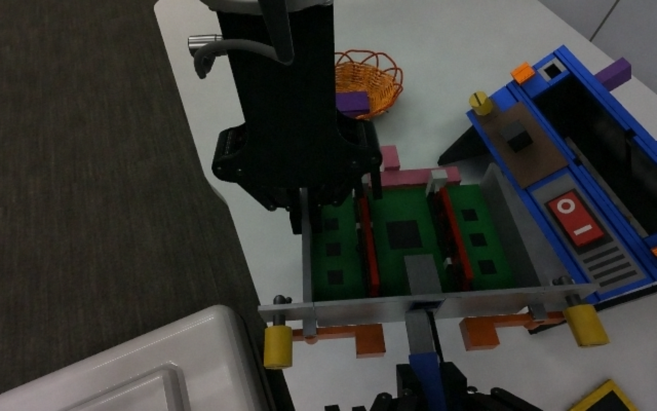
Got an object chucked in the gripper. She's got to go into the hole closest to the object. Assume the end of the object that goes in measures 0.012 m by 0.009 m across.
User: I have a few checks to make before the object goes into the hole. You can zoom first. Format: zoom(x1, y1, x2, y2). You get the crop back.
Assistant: zoom(370, 280, 490, 400)
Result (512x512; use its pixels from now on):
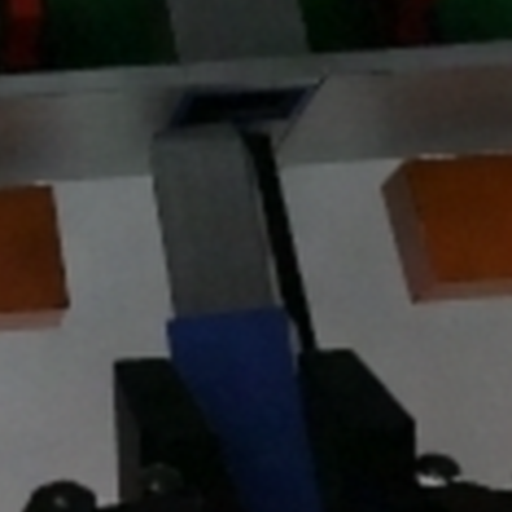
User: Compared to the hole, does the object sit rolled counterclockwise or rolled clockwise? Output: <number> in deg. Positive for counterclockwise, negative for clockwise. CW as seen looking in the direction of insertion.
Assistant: 20
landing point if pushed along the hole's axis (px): (193, 113)
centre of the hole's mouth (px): (242, 107)
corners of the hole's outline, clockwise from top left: (198, 97), (301, 90), (284, 117), (185, 123)
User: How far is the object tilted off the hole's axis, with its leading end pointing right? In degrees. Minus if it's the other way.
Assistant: 1
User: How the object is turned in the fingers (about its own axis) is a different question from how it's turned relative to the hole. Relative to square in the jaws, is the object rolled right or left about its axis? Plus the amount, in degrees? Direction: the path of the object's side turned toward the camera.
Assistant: left, 20 degrees
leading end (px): (196, 133)
